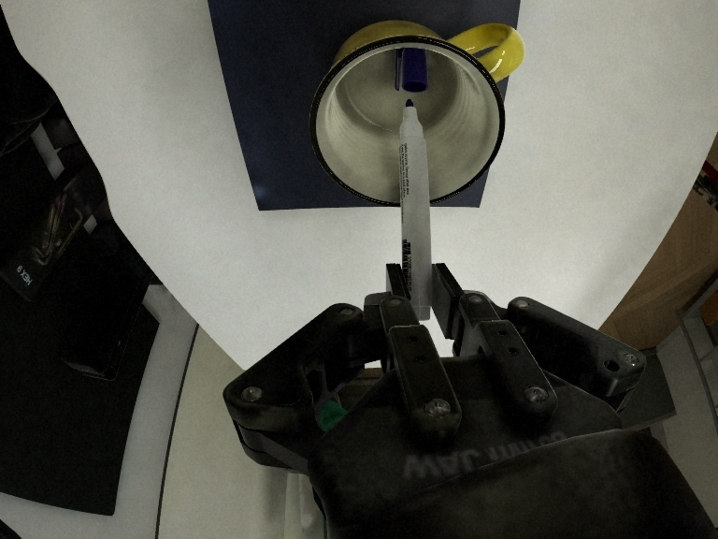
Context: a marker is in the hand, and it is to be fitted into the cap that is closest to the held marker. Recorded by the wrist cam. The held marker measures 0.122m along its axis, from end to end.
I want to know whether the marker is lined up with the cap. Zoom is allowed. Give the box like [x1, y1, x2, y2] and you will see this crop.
[350, 50, 460, 160]
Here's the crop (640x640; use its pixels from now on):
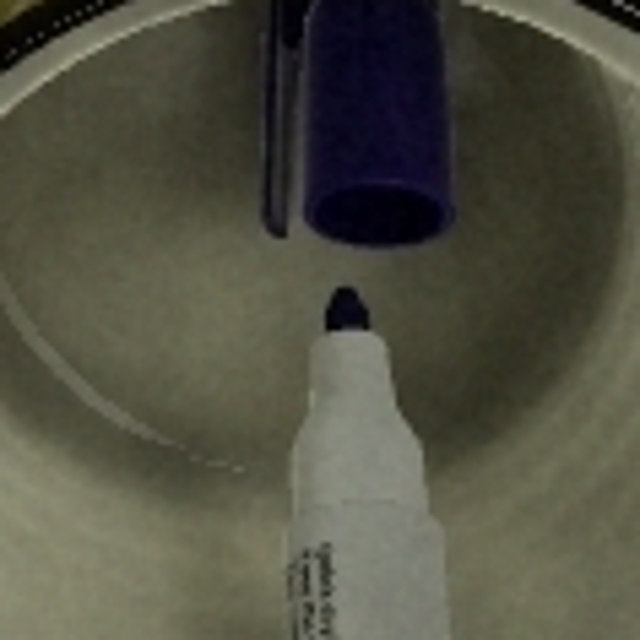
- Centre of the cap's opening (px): (378, 215)
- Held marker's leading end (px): (344, 286)
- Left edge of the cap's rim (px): (313, 215)
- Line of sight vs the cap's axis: 61.1°
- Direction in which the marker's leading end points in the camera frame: [0.00, -1.00, 0.09]

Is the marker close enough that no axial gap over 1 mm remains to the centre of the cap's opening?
No
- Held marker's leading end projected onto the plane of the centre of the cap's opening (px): (343, 201)

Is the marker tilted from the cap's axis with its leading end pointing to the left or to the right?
Left

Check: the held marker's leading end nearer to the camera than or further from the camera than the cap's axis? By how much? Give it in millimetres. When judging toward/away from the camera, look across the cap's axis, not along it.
3.1 mm nearer

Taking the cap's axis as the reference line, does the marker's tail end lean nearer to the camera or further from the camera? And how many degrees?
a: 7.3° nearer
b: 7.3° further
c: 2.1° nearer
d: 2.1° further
a

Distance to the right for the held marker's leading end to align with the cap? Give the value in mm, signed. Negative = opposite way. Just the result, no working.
3.5
